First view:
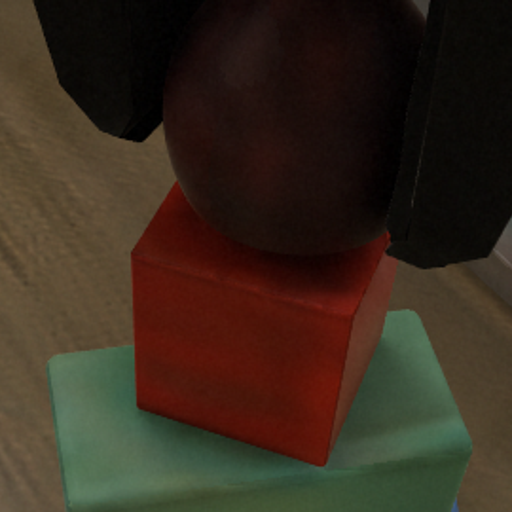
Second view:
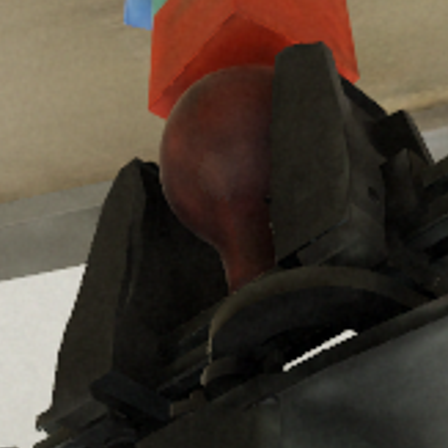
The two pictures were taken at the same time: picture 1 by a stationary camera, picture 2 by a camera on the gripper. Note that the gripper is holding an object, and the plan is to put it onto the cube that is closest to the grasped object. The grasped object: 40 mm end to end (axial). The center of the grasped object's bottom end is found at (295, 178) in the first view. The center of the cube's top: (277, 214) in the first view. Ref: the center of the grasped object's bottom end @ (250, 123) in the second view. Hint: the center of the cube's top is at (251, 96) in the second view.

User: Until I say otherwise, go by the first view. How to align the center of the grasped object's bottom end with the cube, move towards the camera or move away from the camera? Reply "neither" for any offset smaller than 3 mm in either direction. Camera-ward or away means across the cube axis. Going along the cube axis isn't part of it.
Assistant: neither

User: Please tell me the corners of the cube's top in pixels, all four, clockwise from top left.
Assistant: (206, 126), (417, 175), (361, 319), (126, 257)

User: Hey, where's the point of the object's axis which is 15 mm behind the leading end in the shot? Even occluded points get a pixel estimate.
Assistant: (309, 66)

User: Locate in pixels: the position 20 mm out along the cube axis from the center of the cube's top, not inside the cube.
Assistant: (291, 70)

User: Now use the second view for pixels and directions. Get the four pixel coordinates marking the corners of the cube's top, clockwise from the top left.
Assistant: (230, 7), (362, 77), (269, 173), (143, 114)

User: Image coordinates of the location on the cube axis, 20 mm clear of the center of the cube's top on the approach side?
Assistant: (255, 174)

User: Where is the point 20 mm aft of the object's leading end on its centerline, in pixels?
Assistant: (253, 205)

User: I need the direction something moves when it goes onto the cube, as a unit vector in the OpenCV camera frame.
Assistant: [-0.06, -0.70, 0.71]

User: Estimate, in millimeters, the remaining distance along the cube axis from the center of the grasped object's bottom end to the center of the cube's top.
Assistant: 5.5 mm

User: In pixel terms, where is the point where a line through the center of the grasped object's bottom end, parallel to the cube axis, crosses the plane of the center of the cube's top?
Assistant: (249, 103)

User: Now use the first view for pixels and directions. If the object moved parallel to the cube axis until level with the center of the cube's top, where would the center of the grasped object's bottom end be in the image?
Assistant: (291, 214)

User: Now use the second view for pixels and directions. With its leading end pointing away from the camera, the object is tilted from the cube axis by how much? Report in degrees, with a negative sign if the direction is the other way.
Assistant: 0
